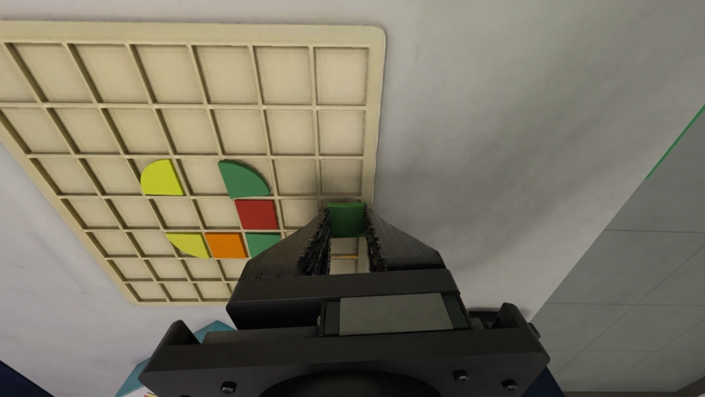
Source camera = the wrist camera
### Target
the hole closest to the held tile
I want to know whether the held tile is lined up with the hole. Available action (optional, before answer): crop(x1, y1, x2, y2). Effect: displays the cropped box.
crop(280, 160, 390, 270)
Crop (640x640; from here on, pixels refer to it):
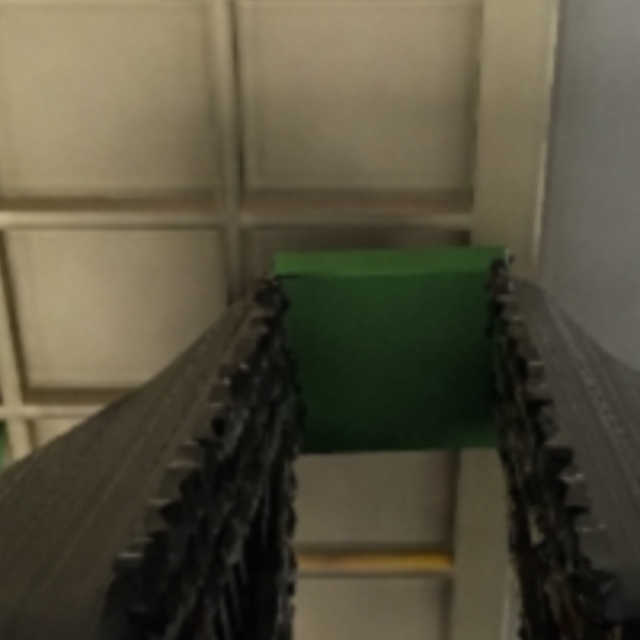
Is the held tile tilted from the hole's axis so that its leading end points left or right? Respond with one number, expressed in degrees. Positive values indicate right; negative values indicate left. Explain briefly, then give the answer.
Leading end at [394, 341]
10 mm back along its center line: [395, 396]
If it were straight, that would be at [393, 397]
The difference has a component of 1.2 px right
At about 9.11 px/mm, that's 1.2 / 9.11 = 0.1 mm
Its back end leans asin(0.1 / 10) = 1° that way, so its leading end points left
=> -1
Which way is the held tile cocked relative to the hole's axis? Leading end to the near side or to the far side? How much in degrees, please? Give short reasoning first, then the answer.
If it were straight, the held tile would be seen about 38° from end-on
It's seen about 37° from end-on
Its back end leans 38 - 37 = 1° to the near side, so its leading end points to the far side
=> far side, 1 deg
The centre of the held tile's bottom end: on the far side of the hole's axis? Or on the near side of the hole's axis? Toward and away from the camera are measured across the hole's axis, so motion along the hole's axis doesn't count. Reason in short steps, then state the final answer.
Leading end at [394, 341], hole at [357, 321]
Gap along the axis ≈ 10.9 mm
Pushed straight in, it lands at [395, 286]
Its miss has a component of 36.3 px to the near side
Scale that way ≈ 6.53 px/mm
Offset = 36.3 / 6.53 = 5.6 mm
=> near side
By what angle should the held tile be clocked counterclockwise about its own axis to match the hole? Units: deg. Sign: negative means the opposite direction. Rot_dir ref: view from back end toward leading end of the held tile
-2
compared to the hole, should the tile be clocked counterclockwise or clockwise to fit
clockwise
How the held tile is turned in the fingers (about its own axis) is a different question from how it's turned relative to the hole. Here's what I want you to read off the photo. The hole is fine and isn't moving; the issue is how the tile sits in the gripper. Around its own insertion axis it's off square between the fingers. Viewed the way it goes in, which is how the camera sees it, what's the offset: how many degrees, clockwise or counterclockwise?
2 degrees clockwise
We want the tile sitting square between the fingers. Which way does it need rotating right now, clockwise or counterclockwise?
It needs rotating counterclockwise, by 2°.
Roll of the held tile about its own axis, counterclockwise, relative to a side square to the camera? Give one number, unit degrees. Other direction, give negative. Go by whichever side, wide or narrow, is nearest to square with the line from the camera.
1
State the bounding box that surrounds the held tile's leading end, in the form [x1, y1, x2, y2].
[273, 243, 507, 430]
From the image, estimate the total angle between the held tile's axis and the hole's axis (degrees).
1 deg
